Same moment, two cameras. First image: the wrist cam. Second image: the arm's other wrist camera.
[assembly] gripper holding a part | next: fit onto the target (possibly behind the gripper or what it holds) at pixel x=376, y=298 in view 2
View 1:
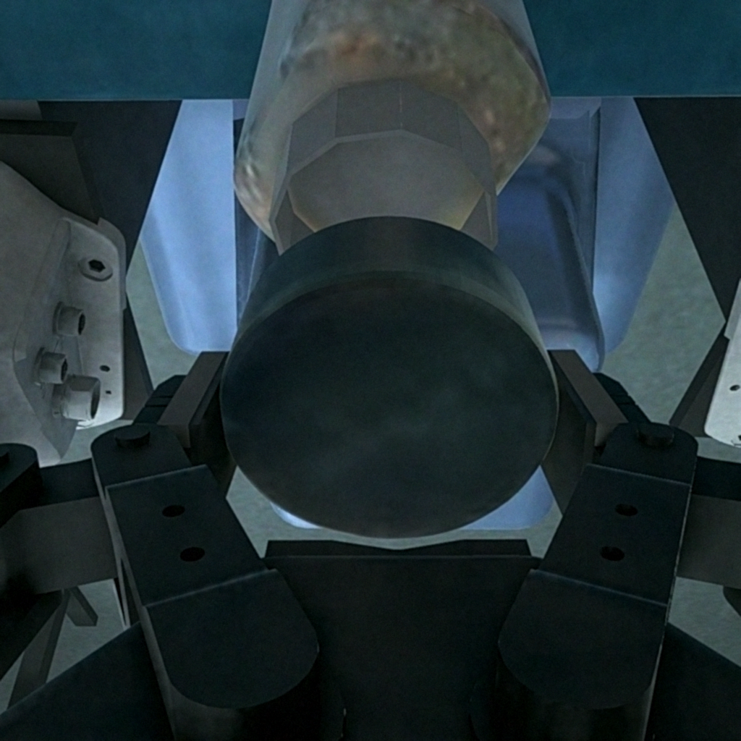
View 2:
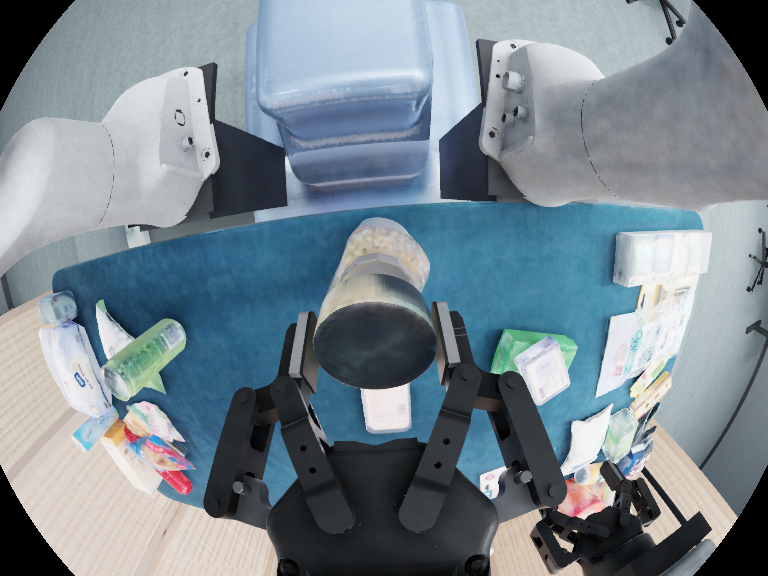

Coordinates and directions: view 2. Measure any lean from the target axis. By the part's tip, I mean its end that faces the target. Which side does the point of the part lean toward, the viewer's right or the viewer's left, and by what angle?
The viewer's left, 2°
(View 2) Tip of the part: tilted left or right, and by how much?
Left by 2°
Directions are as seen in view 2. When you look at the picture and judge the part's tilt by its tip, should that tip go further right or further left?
The tip should go further right.
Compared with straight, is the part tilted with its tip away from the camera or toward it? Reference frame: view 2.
It's tilted with its tip toward the camera.
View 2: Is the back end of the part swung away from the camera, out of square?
Yes
